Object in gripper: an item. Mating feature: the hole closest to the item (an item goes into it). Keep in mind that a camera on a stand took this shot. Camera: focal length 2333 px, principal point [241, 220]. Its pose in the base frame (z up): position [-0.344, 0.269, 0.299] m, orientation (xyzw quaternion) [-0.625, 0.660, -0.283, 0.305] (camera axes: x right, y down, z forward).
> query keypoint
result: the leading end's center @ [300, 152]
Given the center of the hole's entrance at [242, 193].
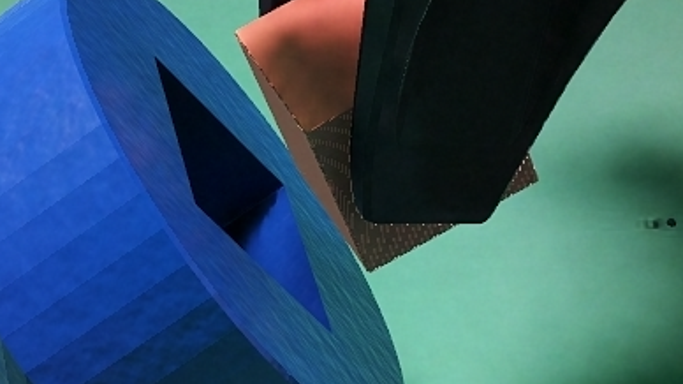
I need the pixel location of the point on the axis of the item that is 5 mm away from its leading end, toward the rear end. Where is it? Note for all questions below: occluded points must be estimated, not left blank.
[329, 136]
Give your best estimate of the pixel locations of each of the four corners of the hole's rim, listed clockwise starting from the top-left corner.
[153, 54], [283, 185], [333, 335], [195, 204]
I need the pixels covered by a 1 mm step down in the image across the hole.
6.6
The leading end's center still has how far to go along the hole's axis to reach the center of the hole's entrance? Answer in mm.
10.3 mm
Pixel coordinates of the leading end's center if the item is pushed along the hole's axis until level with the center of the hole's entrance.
[246, 189]
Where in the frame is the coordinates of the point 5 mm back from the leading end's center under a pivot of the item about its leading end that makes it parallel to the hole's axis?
[327, 133]
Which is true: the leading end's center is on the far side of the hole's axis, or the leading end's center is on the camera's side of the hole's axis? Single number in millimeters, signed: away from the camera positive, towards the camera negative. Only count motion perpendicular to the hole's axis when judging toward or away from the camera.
3.3
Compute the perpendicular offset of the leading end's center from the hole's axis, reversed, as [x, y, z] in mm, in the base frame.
[-2.8, 0.5, 1.6]
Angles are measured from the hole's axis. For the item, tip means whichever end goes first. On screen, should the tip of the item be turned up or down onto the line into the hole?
down
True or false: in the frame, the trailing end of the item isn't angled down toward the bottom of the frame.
False
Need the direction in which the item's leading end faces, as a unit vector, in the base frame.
[-0.32, 0.90, -0.29]
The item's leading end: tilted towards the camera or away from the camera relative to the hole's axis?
Towards
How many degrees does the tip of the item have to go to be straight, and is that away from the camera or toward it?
18°, away from the camera
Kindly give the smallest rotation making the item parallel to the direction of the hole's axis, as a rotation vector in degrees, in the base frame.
[-15, -8, -8]
